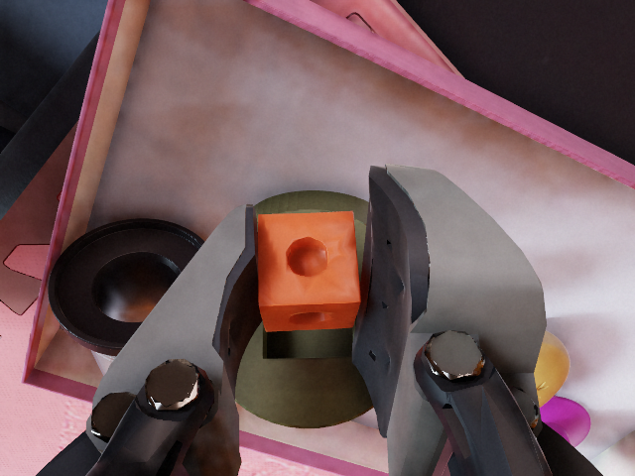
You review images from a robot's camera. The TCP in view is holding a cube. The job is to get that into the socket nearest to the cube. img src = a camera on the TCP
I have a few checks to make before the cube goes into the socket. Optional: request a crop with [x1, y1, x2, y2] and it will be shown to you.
[220, 190, 400, 370]
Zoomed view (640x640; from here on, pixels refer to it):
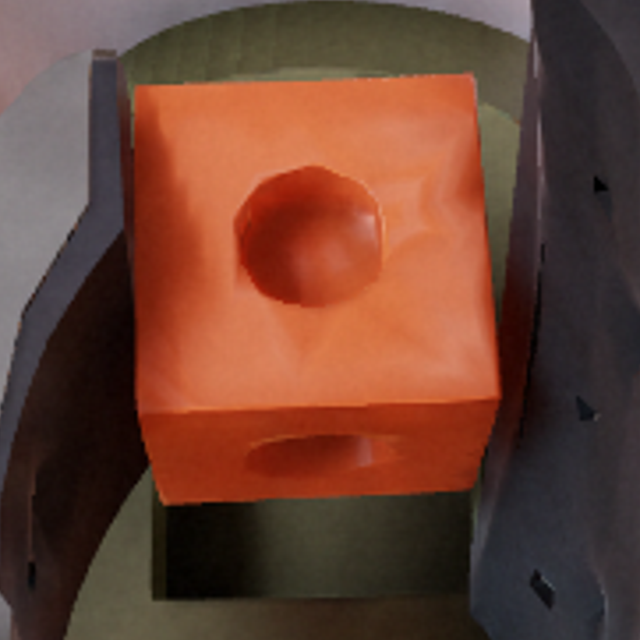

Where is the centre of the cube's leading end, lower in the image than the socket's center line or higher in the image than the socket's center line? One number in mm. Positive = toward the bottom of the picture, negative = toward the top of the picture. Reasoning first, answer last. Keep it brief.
Leading end at [310, 349], socket at [315, 430]
Gap along the axis ≈ 14.8 mm
Pushed straight in, it lands at [315, 398]
Its miss has a component of 32.4 px toward the top of the picture
Scale that way ≈ 13.72 px/mm
Offset = 32.4 / 13.72 = 2.4 mm
Answer: -2.4

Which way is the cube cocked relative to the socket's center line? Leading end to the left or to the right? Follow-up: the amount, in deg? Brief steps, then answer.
Leading end at [310, 349]
10 mm back along its center line: [311, 296]
If it were straight, that would be at [307, 309]
The difference has a component of 4.1 px to the right
At about 16.61 px/mm, that's 4.1 / 16.61 = 0.2 mm
Its rear end leans asin(0.2 / 10) = 1° that way, so its leading end points to the left
Answer: 1° left

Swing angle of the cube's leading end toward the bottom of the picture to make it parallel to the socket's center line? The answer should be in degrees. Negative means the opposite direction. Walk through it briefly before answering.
Leading end at [310, 349]
10 mm back along its center line: [311, 296]
If it were straight, that would be at [307, 309]
The difference has a component of 13.4 px toward the top of the picture
At about 16.07 px/mm, that's 13.4 / 16.07 = 0.8 mm
Its rear end leans asin(0.8 / 10) = 5° that way, so its leading end points toward the bottom of the picture
Answer: -5

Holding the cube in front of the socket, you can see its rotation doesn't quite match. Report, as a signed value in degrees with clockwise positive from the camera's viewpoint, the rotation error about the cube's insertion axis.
-2 degrees

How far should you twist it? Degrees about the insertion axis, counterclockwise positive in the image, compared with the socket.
-2

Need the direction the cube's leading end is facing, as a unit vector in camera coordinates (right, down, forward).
[-0.02, 0.40, 0.92]

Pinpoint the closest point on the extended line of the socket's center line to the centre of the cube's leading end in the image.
[310, 385]

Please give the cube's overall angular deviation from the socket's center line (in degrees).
5
